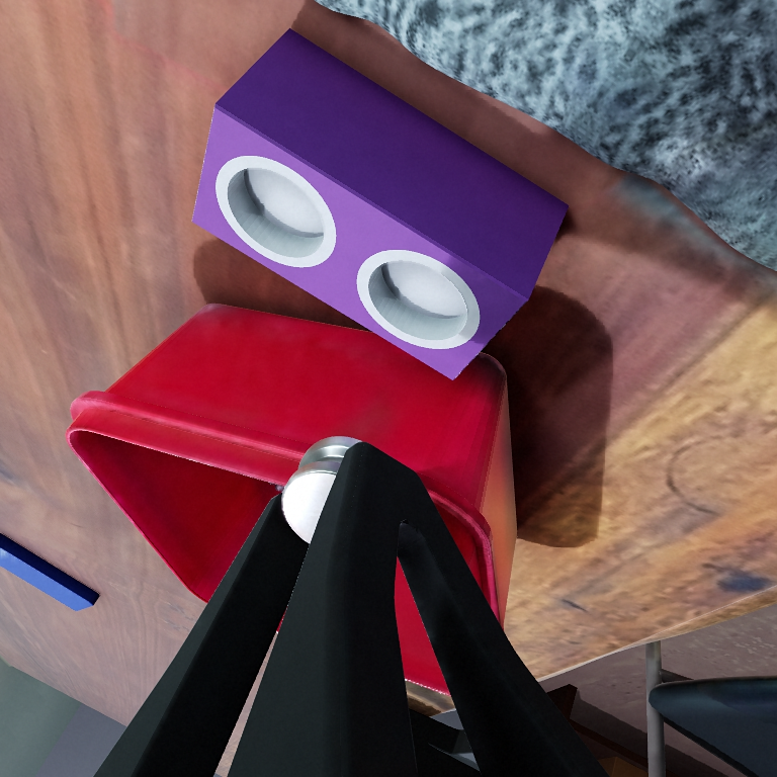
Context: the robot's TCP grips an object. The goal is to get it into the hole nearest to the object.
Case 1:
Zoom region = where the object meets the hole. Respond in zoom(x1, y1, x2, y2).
zoom(170, 130, 600, 560)
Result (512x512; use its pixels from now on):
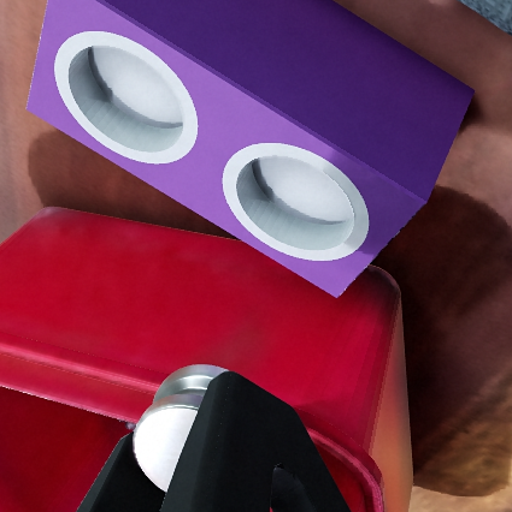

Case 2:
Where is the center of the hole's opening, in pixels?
(294, 205)

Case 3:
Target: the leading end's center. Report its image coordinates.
(211, 412)

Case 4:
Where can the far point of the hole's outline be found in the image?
(276, 239)

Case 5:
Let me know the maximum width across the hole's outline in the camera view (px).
127

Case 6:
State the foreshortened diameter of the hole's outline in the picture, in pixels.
83

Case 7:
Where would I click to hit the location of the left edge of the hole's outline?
(238, 175)

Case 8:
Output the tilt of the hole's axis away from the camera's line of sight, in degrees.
50

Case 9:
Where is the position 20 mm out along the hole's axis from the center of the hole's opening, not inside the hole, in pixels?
(245, 293)

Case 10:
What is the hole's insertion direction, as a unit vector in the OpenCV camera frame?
[0.39, -0.74, 0.55]

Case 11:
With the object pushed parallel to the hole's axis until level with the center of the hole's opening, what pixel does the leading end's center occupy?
(304, 236)

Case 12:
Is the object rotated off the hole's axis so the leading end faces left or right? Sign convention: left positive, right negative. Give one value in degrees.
+1

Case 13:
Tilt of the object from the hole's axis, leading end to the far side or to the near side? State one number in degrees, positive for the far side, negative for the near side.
+25

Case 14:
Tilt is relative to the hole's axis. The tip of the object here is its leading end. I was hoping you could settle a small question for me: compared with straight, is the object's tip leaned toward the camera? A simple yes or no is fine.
No

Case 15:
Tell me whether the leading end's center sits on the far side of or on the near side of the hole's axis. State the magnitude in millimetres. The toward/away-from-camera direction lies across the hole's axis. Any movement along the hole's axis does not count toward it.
6.0 mm to the far side

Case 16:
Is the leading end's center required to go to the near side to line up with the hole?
yes

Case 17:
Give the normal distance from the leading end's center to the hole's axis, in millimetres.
7.2
